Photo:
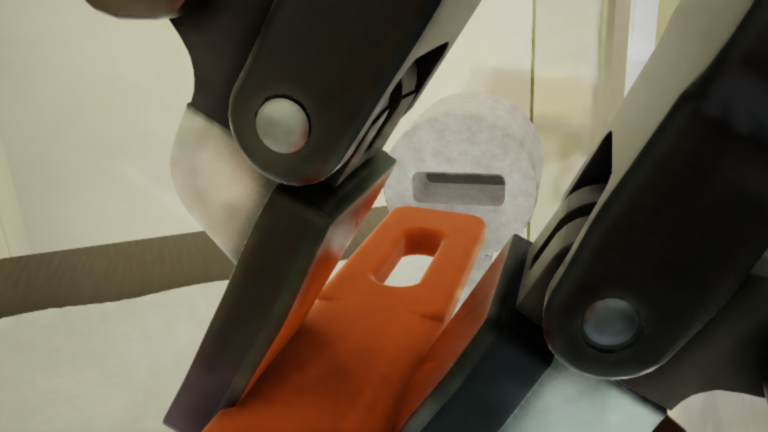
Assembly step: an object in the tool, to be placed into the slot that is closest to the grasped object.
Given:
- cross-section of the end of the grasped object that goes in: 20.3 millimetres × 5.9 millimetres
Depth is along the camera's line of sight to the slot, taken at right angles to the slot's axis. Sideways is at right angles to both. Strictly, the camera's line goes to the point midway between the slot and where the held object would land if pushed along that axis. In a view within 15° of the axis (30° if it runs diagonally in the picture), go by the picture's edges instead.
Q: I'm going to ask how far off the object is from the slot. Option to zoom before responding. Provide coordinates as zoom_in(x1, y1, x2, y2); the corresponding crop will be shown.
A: zoom_in(280, 80, 610, 410)
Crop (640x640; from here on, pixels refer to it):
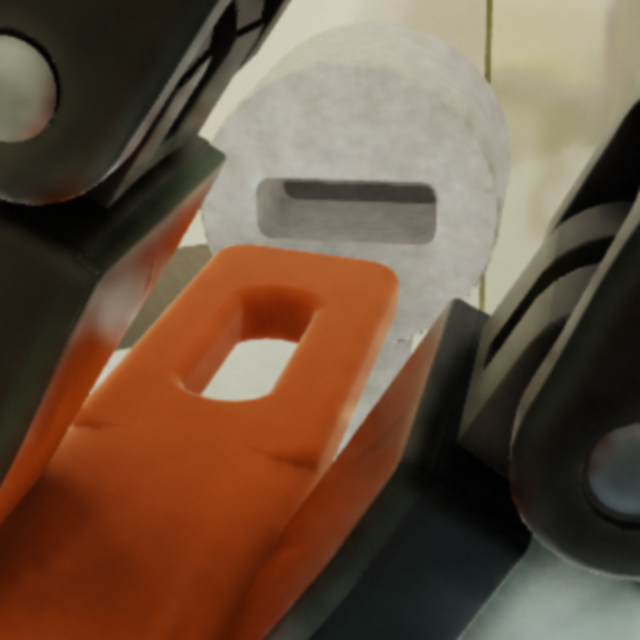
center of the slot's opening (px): (344, 211)
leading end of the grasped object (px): (310, 274)
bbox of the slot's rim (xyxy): [255, 177, 436, 245]
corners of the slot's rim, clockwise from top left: (255, 177), (436, 182), (436, 245), (257, 237)
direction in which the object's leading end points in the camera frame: [0.27, -0.31, 0.91]
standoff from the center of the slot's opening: 21.1 mm
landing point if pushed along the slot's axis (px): (343, 212)
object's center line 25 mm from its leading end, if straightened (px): (259, 371)
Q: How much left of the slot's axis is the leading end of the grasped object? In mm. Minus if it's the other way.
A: 0.1
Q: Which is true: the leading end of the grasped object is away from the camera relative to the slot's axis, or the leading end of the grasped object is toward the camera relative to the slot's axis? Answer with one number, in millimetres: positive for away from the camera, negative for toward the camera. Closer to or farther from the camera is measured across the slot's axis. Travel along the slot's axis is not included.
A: 0.3
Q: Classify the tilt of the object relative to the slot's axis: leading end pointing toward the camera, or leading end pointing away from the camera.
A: away
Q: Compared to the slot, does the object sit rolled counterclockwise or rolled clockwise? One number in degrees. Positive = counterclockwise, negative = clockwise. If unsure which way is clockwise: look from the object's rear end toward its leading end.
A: -5
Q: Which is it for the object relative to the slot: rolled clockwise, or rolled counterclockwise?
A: clockwise
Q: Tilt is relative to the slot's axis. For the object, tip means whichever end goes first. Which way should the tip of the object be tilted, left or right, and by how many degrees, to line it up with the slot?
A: Left, 2 degrees
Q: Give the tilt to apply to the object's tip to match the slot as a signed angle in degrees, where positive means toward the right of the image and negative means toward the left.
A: -2°
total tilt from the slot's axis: 3°
